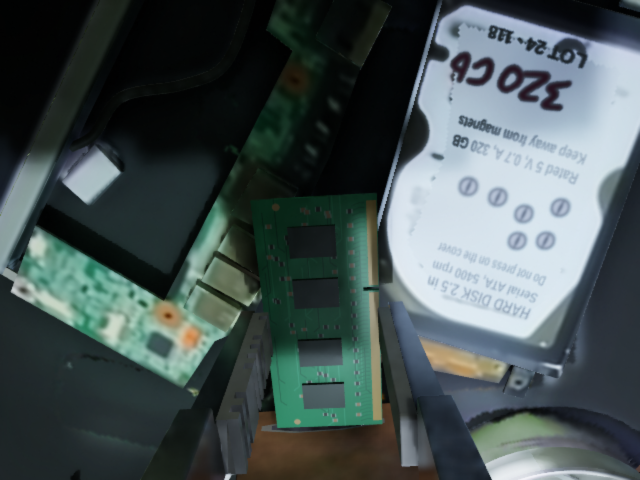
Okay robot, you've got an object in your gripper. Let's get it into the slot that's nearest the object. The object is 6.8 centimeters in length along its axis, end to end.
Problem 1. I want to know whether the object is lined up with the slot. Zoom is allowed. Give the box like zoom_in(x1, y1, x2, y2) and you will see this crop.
zoom_in(120, 120, 480, 480)
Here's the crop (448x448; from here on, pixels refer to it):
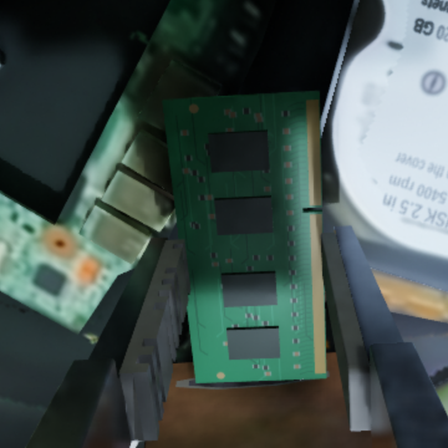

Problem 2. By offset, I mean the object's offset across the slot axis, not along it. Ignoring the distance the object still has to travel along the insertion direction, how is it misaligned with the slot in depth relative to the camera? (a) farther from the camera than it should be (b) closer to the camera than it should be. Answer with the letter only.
b

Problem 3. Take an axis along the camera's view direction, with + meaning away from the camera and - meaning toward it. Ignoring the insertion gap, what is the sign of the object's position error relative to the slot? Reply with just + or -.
-

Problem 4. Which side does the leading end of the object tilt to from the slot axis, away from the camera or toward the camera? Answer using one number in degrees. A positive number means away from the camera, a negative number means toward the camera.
-12

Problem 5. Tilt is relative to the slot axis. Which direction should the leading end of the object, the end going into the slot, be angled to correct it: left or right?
right

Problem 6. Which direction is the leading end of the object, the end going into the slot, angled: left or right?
left

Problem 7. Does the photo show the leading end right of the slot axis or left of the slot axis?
Right

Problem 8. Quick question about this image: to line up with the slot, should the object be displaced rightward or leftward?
It should be displaced leftward.
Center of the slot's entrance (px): (252, 379)
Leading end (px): (261, 379)
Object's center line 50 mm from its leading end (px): (246, 180)
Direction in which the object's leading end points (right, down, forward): [0.06, 0.93, 0.35]
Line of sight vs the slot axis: 37 deg
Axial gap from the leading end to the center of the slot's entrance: 6 mm
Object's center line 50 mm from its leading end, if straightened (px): (234, 209)
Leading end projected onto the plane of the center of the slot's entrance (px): (263, 395)
